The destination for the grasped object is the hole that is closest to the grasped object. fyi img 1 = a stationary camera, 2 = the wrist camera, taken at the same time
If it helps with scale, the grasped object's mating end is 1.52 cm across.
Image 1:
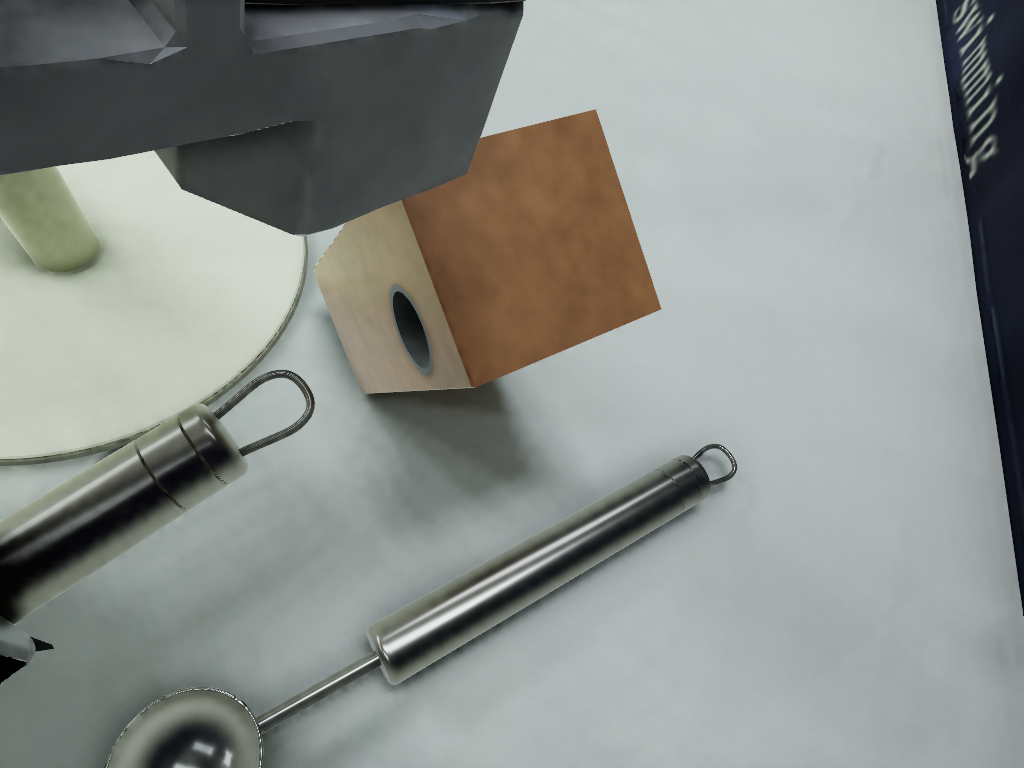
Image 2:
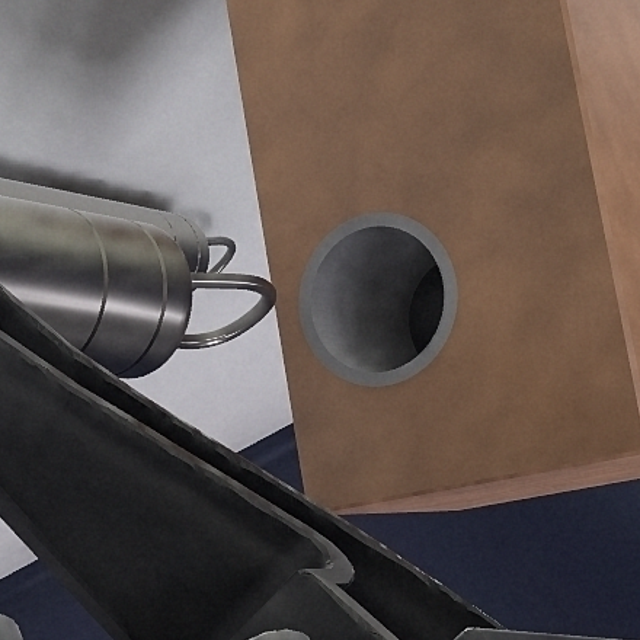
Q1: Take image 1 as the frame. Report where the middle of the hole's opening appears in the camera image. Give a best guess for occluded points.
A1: (410, 330)

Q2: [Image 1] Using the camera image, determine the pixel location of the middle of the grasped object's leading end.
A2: (307, 385)

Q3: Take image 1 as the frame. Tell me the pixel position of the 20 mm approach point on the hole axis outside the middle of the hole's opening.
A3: (316, 364)

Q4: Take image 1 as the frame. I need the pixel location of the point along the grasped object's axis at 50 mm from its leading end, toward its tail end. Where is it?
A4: (41, 551)

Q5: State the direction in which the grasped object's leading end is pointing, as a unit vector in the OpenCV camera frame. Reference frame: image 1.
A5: [0.78, -0.55, 0.29]

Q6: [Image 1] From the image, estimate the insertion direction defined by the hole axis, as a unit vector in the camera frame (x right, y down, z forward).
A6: [0.84, -0.36, 0.39]

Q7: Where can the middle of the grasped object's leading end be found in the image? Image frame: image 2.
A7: (256, 318)

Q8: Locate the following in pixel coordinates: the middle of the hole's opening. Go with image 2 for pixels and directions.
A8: (376, 299)

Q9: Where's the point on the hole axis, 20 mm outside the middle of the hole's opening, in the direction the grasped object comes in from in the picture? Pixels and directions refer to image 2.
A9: (292, 282)

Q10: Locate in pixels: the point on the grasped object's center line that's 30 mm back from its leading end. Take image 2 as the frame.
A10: (37, 286)

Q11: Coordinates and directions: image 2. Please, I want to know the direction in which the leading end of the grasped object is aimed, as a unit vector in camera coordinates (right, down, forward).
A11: [0.72, 0.09, 0.69]

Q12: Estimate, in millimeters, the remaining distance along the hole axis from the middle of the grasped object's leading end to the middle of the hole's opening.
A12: 23.4 mm

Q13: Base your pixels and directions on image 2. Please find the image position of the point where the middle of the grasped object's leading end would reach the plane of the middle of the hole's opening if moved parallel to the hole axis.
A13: (358, 334)

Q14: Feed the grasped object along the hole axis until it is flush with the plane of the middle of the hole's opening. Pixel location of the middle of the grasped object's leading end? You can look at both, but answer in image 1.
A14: (420, 342)

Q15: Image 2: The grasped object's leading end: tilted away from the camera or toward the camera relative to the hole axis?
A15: toward

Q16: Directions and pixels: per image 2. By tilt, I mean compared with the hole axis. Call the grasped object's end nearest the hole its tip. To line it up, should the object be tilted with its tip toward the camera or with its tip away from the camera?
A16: Tilt it 13° with its tip away from the camera.

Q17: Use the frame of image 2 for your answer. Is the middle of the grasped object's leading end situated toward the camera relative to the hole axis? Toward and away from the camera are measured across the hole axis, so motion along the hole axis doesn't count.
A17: no

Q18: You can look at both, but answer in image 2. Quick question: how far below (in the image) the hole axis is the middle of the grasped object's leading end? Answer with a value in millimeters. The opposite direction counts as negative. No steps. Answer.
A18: 4.3

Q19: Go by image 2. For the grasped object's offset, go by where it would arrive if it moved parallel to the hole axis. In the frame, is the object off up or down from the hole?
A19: down
